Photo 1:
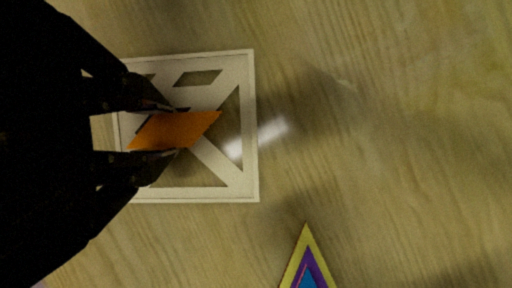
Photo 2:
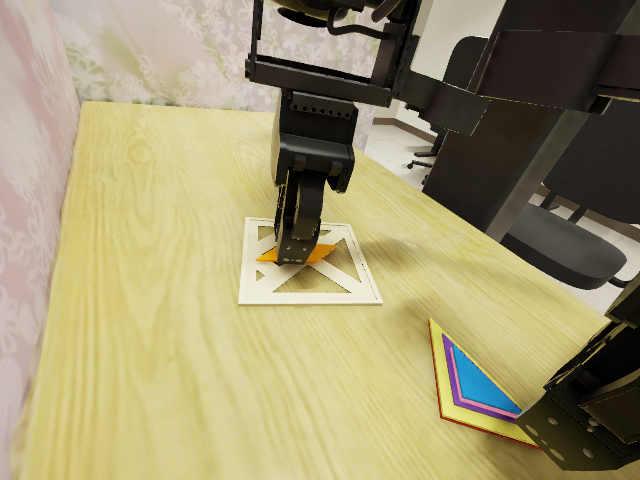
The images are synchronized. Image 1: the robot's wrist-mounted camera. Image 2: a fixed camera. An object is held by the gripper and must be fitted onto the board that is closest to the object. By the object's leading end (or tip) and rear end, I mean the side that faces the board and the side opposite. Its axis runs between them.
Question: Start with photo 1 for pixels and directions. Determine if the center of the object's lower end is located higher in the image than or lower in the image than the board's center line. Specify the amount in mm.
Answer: higher, 1 mm

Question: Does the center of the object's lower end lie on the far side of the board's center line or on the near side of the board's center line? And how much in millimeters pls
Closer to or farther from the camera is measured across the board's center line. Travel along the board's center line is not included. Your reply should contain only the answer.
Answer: far side, 8 mm

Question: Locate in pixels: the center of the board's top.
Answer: [183, 131]

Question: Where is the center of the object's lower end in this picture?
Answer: [173, 130]

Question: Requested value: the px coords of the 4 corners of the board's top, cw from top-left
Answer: [112, 64], [248, 53], [254, 197], [126, 198]

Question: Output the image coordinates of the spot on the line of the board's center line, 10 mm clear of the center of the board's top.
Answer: [178, 131]

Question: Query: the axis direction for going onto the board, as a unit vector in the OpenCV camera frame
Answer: [0.08, -0.09, 0.99]

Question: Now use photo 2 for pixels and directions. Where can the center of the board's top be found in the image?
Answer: [306, 256]

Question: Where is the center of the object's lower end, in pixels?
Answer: [299, 253]

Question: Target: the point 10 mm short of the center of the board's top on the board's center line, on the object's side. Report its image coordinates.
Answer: [307, 248]

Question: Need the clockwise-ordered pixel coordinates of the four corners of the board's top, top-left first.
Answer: [249, 220], [346, 226], [377, 301], [244, 301]

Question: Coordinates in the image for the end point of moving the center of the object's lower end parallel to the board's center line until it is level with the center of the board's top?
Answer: [299, 255]

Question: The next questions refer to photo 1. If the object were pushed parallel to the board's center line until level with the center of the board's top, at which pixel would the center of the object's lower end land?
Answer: [175, 130]
